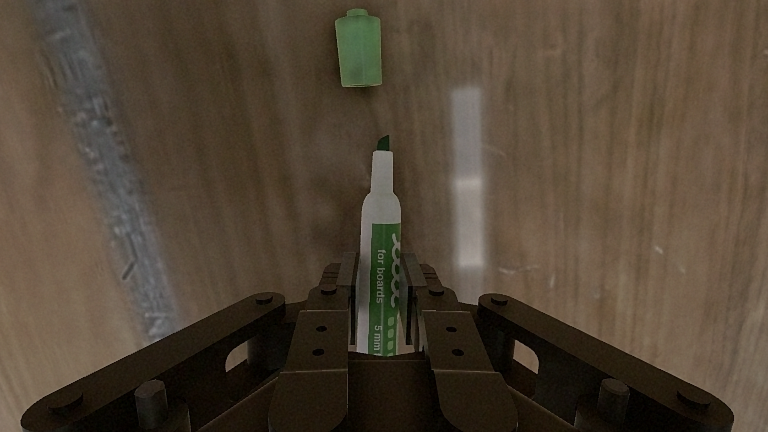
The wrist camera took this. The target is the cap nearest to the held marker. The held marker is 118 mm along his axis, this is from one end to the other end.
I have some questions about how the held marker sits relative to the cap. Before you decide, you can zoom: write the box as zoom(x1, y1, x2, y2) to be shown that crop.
zoom(300, 40, 480, 220)
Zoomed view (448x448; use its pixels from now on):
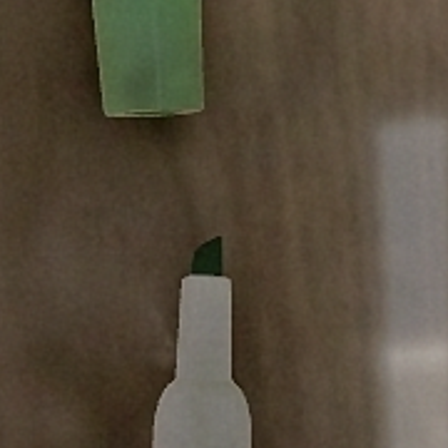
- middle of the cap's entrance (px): (153, 112)
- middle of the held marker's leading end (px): (212, 236)
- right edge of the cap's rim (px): (184, 111)
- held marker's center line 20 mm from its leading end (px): (209, 360)
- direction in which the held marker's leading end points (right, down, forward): [0.03, -1.00, -0.10]
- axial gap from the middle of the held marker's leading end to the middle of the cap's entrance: 19.5 mm
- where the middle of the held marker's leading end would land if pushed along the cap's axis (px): (206, 109)
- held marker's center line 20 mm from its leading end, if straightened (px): (218, 358)
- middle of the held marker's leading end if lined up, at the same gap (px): (161, 238)
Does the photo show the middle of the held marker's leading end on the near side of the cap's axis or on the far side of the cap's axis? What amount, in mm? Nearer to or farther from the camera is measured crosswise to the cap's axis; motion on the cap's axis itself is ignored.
Can't tell exactly from this view: somewhere between 8.0 mm to the near side and 15.0 mm to the far side. I'd look again from closer, or from another side.
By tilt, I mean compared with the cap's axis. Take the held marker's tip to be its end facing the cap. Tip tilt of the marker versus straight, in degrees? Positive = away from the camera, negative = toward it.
+10°
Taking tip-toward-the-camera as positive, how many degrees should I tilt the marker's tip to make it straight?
10 degrees
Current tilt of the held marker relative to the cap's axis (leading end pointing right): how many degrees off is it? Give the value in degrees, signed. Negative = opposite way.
5
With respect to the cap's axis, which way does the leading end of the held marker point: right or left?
right
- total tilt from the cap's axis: 12 deg
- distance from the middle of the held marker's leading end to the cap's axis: 8.6 mm
